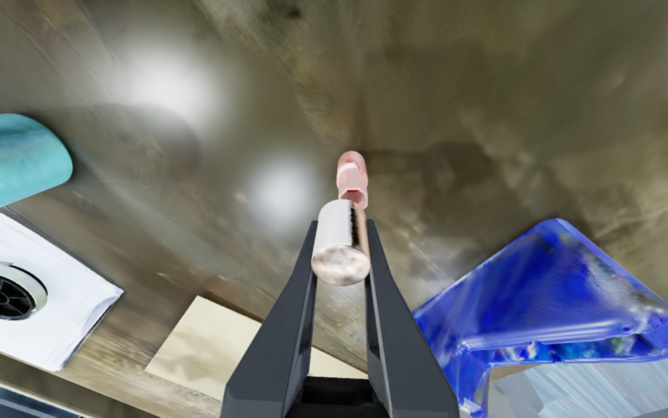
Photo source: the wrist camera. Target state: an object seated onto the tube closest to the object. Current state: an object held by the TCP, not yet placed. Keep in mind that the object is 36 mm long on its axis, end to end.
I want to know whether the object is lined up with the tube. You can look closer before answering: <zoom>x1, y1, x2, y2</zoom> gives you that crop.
<zoom>270, 140, 420, 290</zoom>
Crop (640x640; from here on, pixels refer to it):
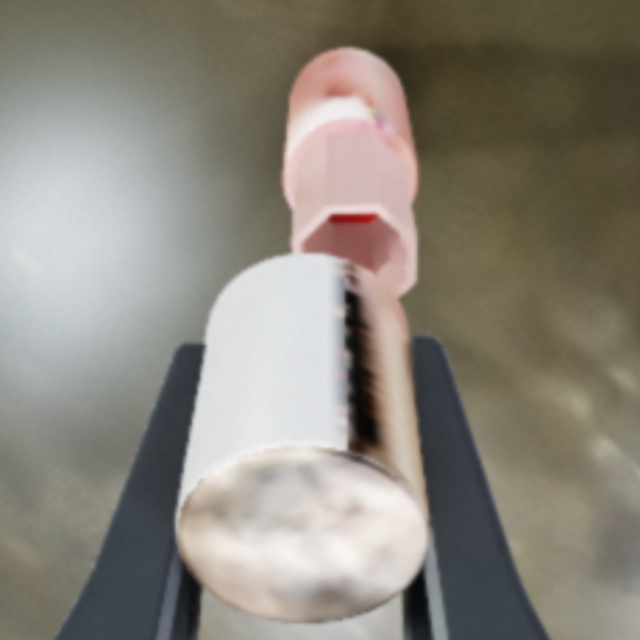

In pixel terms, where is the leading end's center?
(307, 336)

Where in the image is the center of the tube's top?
(353, 261)

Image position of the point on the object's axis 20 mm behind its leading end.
(305, 439)

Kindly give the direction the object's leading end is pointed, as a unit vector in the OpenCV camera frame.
[0.04, -0.55, 0.83]

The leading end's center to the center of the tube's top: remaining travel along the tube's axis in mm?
30.2 mm

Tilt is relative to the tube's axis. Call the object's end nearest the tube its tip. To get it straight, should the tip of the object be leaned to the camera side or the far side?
Lean it 4° to the far side.

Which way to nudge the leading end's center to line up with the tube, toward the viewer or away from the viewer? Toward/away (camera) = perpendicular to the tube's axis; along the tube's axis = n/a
away

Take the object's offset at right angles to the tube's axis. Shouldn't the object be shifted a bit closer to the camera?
No

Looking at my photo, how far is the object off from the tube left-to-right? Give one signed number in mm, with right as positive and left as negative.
-6.6 mm

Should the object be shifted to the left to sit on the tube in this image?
No
